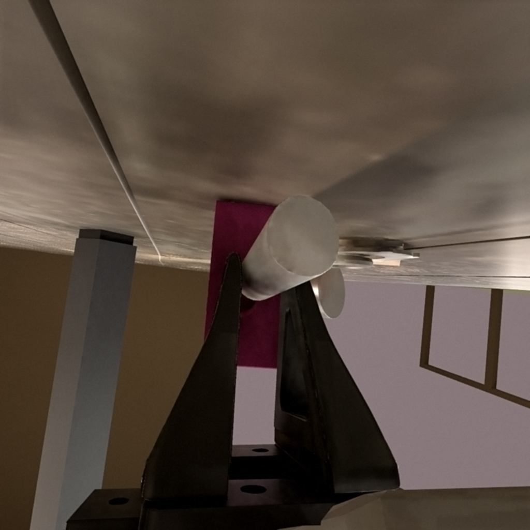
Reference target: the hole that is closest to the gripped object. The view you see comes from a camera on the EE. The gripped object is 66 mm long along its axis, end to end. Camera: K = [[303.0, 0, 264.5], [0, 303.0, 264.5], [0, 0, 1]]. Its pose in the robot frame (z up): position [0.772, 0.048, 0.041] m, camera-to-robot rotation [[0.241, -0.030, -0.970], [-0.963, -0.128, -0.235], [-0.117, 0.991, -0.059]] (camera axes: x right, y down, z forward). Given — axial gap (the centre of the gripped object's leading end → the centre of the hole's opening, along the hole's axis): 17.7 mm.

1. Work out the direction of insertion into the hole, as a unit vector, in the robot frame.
[-0.98, -0.19, 0.00]

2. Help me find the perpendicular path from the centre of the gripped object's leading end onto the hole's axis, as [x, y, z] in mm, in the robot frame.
[-1.5, 7.5, 9.8]

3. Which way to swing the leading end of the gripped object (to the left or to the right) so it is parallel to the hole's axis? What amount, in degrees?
Right, 10°

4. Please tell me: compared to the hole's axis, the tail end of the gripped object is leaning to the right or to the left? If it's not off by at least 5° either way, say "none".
Right

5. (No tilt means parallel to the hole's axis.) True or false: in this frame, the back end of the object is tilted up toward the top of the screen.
True

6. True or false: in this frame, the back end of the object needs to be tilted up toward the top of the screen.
False

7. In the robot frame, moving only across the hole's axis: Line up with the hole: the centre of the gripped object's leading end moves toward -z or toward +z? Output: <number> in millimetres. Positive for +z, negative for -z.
+10

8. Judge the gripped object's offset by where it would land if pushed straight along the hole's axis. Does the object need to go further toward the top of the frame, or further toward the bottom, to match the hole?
Further toward the bottom

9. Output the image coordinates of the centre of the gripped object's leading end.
(256,278)

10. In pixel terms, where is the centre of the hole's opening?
(238,296)

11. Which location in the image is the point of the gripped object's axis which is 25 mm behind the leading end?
(270,268)

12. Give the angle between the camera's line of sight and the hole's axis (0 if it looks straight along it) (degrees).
3°

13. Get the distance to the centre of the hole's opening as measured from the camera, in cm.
15.5 cm

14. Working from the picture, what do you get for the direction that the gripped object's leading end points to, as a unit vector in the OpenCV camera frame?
[-0.23, 0.20, 0.95]
